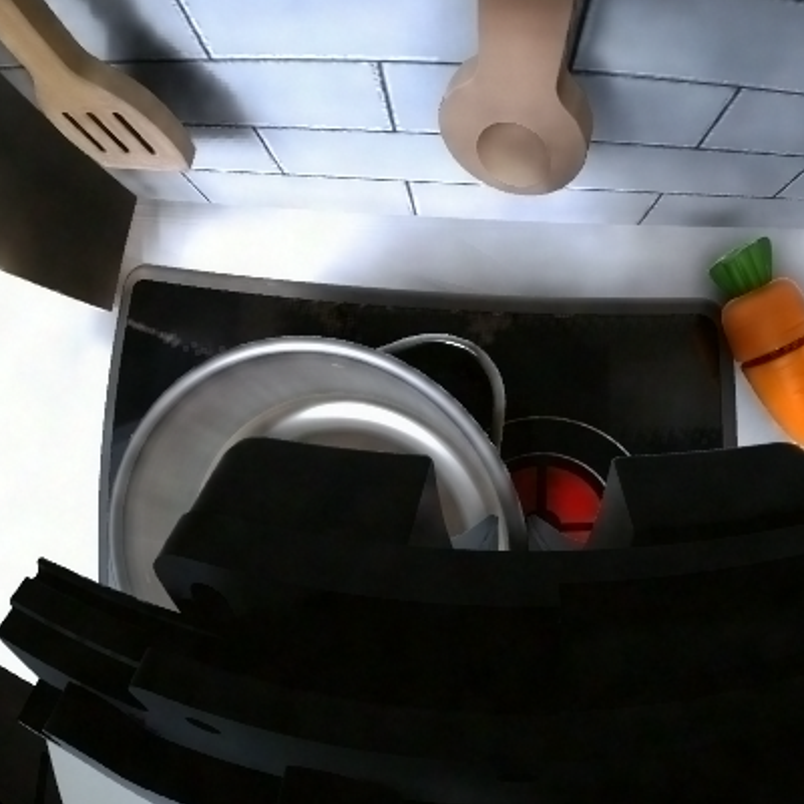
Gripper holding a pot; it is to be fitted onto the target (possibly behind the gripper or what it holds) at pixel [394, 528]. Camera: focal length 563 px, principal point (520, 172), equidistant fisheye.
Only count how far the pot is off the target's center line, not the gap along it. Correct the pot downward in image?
No
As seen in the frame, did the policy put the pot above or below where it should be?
Below
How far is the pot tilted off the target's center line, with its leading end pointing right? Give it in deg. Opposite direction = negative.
3
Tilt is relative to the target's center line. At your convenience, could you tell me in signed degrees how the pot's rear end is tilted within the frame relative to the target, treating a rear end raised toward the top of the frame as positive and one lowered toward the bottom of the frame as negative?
+12°
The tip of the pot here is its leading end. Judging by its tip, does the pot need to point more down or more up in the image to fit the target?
up
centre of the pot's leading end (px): (345, 546)
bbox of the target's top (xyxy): [111, 277, 717, 706]
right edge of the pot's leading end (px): (489, 555)
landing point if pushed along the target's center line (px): (361, 532)
